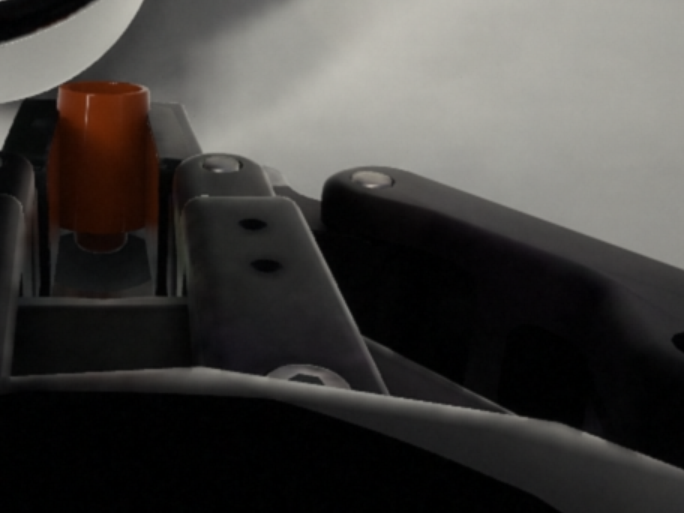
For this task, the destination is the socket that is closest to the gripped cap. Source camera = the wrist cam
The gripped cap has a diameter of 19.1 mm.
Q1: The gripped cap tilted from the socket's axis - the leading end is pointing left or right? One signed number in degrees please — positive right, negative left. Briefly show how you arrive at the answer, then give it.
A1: Leading end at (100, 246)
20 mm back along its center line: (103, 136)
If it were straight, that would be at (104, 142)
The difference has a component of 1.2 px left
At about 5.9 px/mm, that's 1.2 / 5.9 = 0.2 mm
Its back end leans asin(0.2 / 20) = 1° that way, so its leading end points right
So: 1

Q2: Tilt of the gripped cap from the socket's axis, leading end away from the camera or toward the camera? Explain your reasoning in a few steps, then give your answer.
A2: Leading end at (100, 246)
20 mm back along its center line: (103, 136)
If it were straight, that would be at (104, 142)
The difference has a component of 7.7 px away from the camera
At about 2.2 px/mm, that's 7.7 / 2.2 = 3.5 mm
Its back end leans asin(3.5 / 20) = 10° that way, so its leading end points toward the camera
So: toward

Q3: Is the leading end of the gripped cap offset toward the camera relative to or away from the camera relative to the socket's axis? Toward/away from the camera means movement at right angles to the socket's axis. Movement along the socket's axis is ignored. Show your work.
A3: Leading end at (100, 246), socket at (100, 258)
Gap along the axis ≈ 1.6 mm
Pushed straight in, it lands at (100, 254)
Its miss has a component of 4.4 px away from the camera
Scale that way ≈ 2.84 px/mm
Offset = 4.4 / 2.84 = 1.5 mm
So: away

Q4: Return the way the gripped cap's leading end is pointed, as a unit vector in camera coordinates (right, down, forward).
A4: [-0.04, 0.97, 0.22]
